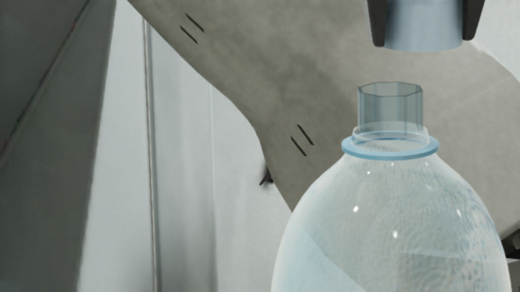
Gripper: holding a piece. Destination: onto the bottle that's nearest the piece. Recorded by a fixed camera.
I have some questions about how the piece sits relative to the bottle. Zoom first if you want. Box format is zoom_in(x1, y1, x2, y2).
zoom_in(330, 0, 520, 190)
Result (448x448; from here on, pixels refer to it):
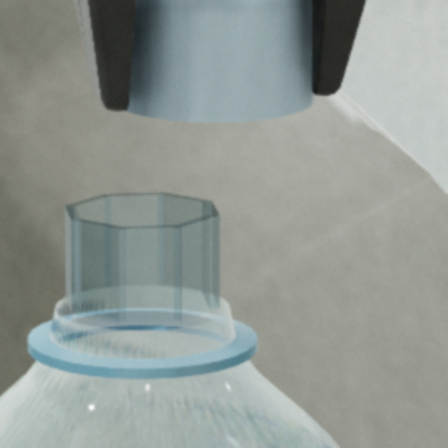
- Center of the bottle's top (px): (141, 210)
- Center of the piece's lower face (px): (212, 99)
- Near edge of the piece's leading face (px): (213, 122)
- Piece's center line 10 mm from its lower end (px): (213, 30)
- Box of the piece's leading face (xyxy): [112, 77, 313, 122]
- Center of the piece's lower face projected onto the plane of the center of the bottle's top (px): (212, 203)
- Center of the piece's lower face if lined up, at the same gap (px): (141, 106)
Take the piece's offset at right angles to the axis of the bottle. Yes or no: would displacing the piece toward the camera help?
Yes
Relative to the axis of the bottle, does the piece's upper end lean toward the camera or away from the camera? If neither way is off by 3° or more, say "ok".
ok
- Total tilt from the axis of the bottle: 1°
